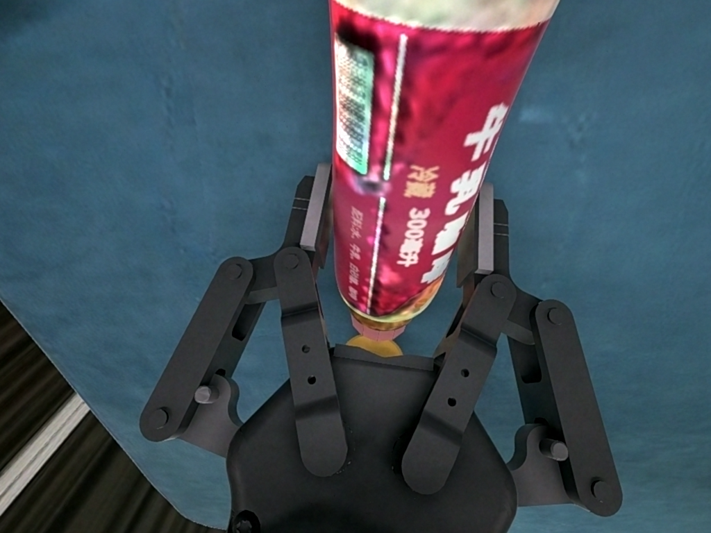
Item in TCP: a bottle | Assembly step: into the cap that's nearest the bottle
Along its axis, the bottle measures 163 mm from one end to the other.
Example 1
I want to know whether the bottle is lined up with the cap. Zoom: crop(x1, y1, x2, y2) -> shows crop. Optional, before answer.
crop(230, 140, 600, 510)
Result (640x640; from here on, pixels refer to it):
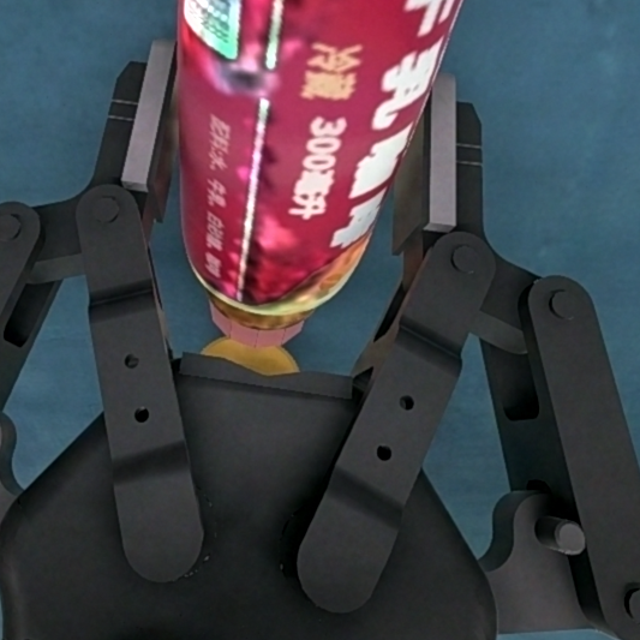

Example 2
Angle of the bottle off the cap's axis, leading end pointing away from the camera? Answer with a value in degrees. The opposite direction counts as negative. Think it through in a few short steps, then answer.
If it were straight, the bottle would be seen about 48° from end-on
It's seen about 32° from end-on
Its rear end leans 48 - 32 = 16° toward the camera, so its leading end points away from the camera
So: 16

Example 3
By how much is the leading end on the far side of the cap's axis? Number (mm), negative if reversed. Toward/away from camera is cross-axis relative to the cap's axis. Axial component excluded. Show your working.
Leading end at [258, 304], cap at [247, 372]
Gap along the axis ≈ 29.8 mm
Pushed straight in, it lands at [249, 365]
Its miss has a component of 7.2 px away from the camera
Scale that way ≈ 2.15 px/mm
Offset = 7.2 / 2.15 = 3.3 mm
So: 3.3
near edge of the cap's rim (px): [241, 411]
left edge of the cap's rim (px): [200, 364]
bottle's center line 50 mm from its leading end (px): [276, 205]
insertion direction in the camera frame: [-0.07, 0.82, 0.57]
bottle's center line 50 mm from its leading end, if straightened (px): [277, 174]
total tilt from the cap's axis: 15°
